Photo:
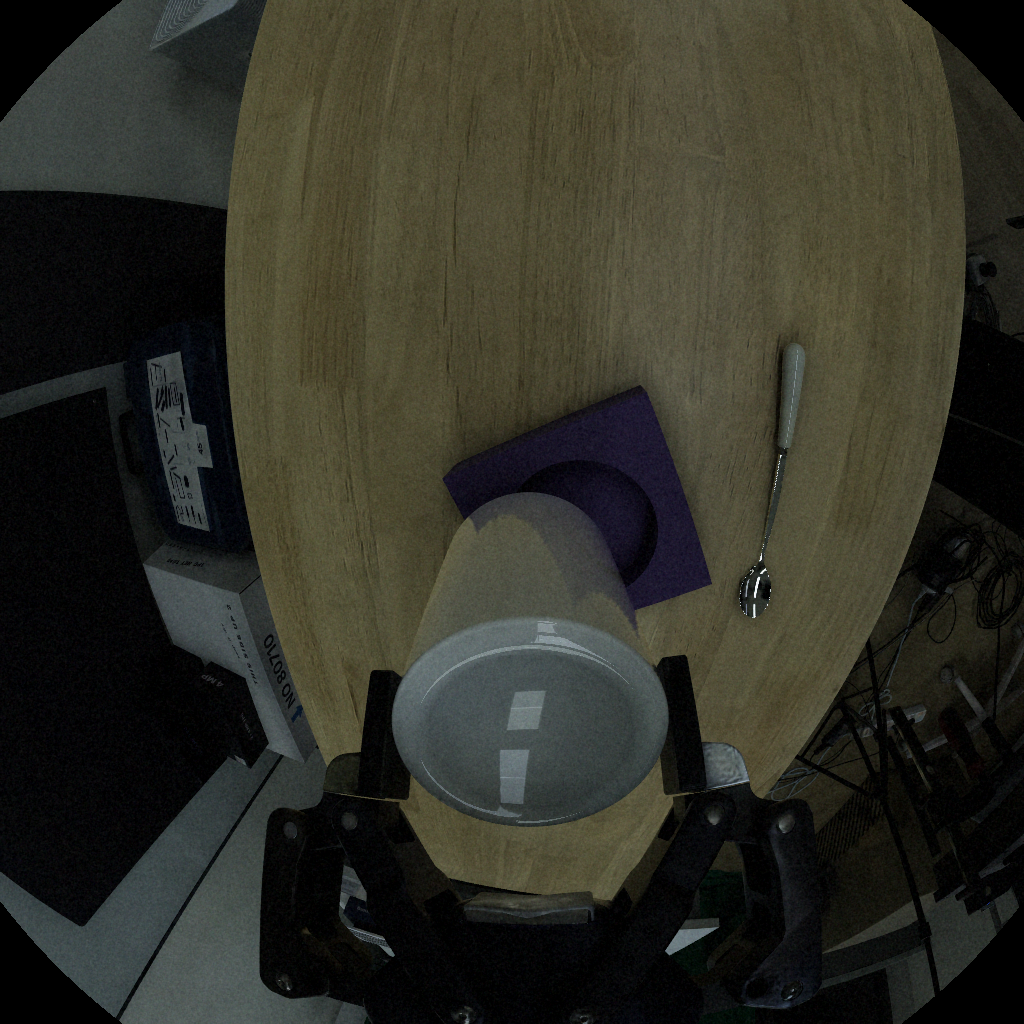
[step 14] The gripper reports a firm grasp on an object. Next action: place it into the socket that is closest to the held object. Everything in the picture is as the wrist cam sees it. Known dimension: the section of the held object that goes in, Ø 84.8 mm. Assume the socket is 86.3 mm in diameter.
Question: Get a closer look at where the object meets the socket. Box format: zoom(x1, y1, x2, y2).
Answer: zoom(240, 340, 810, 910)
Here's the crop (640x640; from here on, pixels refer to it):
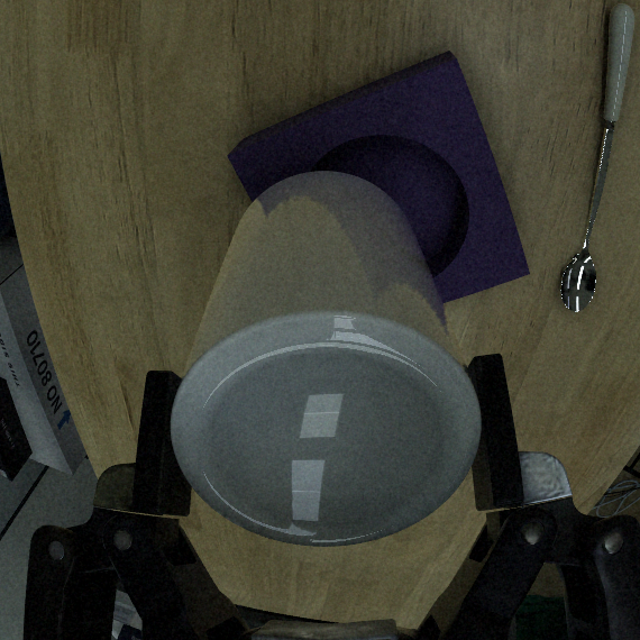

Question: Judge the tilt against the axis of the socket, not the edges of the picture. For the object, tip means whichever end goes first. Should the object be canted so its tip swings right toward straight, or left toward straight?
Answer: Right

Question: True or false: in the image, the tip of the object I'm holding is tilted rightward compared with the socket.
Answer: False

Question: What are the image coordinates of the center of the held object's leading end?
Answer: (324, 264)

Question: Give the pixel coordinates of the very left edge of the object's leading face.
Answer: (230, 250)

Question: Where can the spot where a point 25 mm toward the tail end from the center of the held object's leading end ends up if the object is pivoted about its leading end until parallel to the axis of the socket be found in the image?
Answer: (316, 296)

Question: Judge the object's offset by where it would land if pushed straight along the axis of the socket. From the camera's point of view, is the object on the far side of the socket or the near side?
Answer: The far side

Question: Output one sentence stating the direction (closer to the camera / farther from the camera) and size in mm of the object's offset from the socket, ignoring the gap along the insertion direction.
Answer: The object is 11 mm farther from the camera.

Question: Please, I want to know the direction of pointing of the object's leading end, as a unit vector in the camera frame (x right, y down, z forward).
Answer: [0.03, -0.19, 0.98]

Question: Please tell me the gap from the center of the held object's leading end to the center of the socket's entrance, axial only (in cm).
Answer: 3.2 cm

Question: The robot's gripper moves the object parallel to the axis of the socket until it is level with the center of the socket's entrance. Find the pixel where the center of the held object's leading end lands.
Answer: (332, 231)

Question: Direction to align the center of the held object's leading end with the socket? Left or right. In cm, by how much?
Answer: Right, 2.3 cm

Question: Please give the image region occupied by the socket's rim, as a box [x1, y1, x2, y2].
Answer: [297, 135, 469, 291]

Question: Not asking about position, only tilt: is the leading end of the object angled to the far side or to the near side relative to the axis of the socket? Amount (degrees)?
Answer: Far side, 14°

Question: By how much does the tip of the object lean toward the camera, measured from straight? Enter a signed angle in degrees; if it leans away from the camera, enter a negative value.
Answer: -14°
